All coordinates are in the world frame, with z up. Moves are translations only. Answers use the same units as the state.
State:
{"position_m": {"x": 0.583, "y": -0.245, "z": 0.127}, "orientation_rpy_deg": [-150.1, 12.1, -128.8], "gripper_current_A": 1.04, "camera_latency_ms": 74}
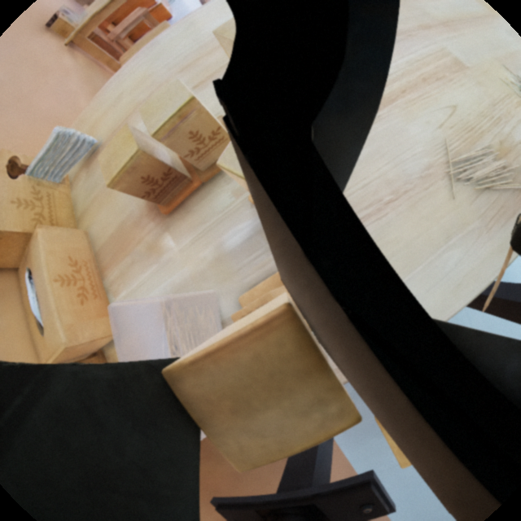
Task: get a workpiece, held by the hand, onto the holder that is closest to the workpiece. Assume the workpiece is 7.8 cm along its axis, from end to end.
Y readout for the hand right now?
-0.245 m
